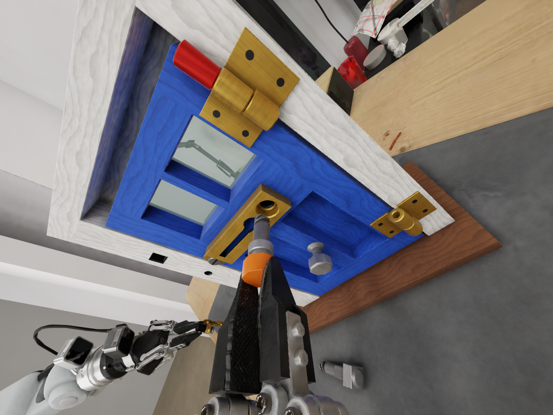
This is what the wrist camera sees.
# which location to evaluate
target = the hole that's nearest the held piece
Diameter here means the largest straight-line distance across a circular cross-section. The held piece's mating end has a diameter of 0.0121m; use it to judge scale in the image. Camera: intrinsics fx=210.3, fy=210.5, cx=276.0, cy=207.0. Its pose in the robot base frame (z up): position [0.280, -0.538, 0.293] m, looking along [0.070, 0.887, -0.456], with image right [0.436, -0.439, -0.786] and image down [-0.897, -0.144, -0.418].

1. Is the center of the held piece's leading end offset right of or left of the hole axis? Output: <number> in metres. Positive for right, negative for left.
-0.0043
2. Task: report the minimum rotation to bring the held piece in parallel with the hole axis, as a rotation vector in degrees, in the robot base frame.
[2, -1, 2]
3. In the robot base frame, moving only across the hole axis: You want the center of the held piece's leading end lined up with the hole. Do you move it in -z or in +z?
-z
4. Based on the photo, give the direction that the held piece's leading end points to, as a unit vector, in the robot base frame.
[0.65, 0.76, -0.04]
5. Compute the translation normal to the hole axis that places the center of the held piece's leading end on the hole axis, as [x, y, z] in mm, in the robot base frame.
[1.6, -1.3, -3.8]
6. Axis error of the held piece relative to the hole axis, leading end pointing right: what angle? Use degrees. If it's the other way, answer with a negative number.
+3
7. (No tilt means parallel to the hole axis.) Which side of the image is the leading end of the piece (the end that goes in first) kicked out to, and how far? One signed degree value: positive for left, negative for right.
-3°
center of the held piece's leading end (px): (262, 214)
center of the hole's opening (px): (267, 209)
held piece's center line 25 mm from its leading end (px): (261, 239)
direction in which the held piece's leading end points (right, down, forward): [-0.02, -0.68, 0.74]
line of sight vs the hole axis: 42°
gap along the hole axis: 0.0065 m
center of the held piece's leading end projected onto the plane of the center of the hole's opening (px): (262, 208)
